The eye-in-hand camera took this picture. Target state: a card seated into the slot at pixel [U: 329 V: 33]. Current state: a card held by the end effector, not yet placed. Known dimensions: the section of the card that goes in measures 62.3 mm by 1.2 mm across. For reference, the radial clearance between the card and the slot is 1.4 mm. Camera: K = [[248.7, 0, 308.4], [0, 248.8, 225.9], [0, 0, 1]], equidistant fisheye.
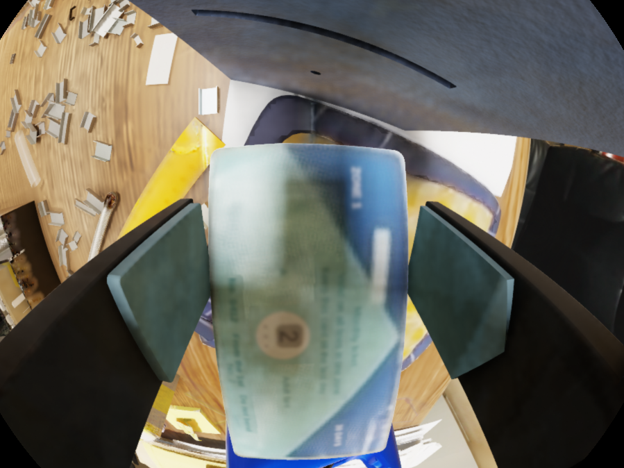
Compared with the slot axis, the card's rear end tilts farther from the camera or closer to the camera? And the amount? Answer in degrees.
22 degrees closer

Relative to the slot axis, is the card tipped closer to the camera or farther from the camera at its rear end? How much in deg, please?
22 degrees closer

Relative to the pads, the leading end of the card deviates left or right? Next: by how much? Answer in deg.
1 degree left

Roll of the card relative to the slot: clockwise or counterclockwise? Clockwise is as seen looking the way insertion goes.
Counterclockwise

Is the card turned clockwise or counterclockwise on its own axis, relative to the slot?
Counterclockwise

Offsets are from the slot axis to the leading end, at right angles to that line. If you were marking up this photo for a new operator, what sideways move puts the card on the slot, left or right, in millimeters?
Left, 3 mm

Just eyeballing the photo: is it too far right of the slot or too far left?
It's too far right.

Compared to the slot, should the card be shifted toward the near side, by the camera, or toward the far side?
Toward the near side, 24 mm.

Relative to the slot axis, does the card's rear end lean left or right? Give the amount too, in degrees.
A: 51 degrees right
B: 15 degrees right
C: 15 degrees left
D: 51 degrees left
B

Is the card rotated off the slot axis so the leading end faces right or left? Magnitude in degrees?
15 degrees left
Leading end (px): (308, 143)
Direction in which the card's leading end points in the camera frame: [0.00, -1.00, 0.02]
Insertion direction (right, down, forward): [0.27, -0.91, -0.32]
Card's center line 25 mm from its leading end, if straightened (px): (288, 217)
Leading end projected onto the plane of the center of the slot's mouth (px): (331, 66)
